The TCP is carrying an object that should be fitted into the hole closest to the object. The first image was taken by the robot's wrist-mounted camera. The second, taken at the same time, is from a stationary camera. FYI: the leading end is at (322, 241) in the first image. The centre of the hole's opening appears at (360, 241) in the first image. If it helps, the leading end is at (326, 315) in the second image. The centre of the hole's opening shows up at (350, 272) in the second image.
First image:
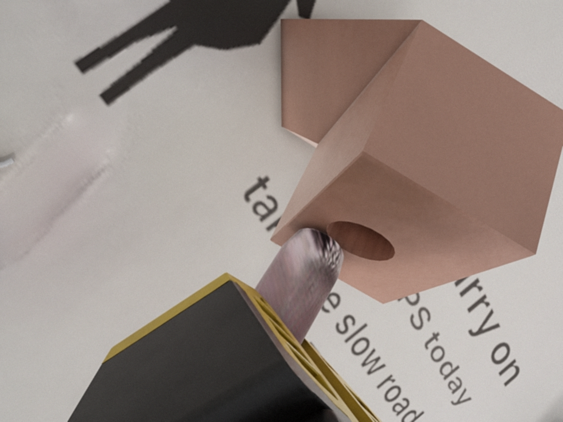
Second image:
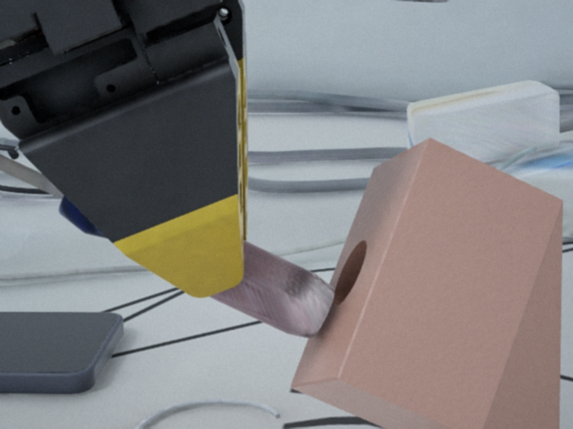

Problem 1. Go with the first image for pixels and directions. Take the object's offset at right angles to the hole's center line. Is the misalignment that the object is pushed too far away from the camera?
Yes
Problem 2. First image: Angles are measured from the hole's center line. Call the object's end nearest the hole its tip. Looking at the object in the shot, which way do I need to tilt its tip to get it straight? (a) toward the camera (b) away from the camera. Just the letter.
a
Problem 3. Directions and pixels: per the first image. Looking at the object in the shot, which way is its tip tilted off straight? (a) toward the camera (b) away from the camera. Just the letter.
b
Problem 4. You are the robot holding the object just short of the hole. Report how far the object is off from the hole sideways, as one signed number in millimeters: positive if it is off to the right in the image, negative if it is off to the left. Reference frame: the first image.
-10.1 mm
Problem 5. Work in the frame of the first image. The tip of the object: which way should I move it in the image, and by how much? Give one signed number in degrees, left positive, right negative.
6°
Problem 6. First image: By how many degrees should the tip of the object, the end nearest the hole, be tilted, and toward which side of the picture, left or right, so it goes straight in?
6° to the left
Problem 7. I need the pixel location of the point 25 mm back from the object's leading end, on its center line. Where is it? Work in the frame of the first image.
(281, 308)
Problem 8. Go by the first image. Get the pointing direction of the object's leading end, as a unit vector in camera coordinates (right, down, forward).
[0.49, -0.73, 0.47]
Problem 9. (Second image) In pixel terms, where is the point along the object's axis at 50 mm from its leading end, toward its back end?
(170, 241)
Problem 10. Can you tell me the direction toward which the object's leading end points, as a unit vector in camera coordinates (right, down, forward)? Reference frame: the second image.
[0.90, 0.43, 0.07]
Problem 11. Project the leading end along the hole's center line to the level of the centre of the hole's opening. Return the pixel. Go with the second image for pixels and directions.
(327, 315)
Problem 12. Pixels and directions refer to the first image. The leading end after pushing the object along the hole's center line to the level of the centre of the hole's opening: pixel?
(322, 241)
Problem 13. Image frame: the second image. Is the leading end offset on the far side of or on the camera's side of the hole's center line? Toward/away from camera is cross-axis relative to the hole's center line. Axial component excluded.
far side
